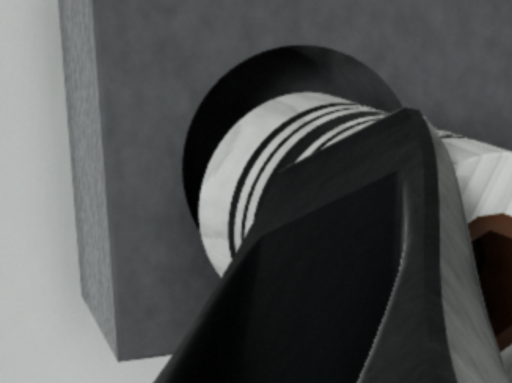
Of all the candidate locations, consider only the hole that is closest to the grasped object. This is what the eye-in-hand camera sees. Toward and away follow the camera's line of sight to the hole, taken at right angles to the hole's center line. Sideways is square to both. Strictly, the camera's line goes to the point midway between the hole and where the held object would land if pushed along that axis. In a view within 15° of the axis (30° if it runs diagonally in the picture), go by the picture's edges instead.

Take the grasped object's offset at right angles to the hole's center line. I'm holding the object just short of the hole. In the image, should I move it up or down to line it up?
up

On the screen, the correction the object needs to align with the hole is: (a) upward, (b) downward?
(a) upward

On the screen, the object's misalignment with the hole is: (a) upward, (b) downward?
(b) downward

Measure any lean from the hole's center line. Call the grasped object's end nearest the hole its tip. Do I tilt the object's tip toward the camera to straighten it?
No.
